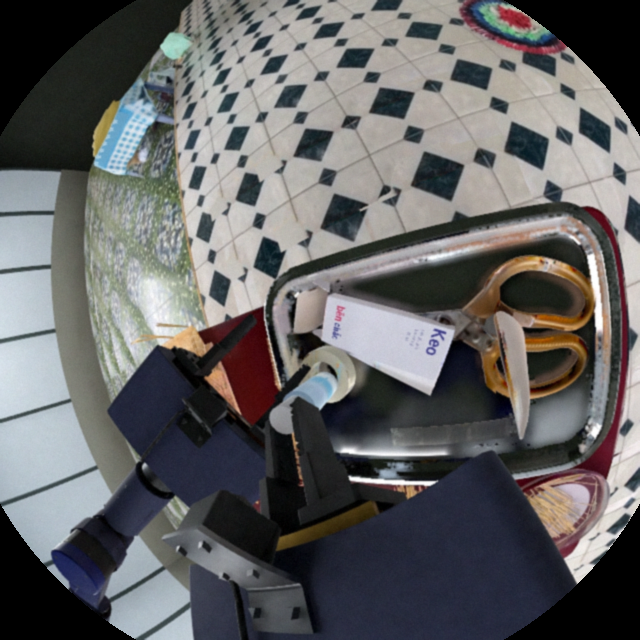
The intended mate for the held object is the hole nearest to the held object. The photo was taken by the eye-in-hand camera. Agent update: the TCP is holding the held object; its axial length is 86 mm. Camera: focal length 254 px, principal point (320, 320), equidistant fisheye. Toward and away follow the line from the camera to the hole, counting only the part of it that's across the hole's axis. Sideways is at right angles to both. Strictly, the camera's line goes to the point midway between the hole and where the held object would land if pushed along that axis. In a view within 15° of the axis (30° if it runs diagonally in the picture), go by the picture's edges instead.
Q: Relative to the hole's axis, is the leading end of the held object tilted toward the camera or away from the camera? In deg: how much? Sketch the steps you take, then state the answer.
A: If it were straight, the held object would be seen about 35° from end-on
It's seen about 20° from end-on
Its rear end leans 35 - 20 = 15° toward the camera, so its leading end points away from the camera
Answer: 15° away
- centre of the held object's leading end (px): (324, 383)
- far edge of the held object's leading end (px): (315, 390)
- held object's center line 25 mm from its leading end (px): (316, 391)
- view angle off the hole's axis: 35°
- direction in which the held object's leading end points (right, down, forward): [0.27, 0.00, 0.96]
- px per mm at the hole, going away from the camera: 1.0
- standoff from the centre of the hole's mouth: 5.5 mm
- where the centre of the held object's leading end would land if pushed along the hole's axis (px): (327, 381)
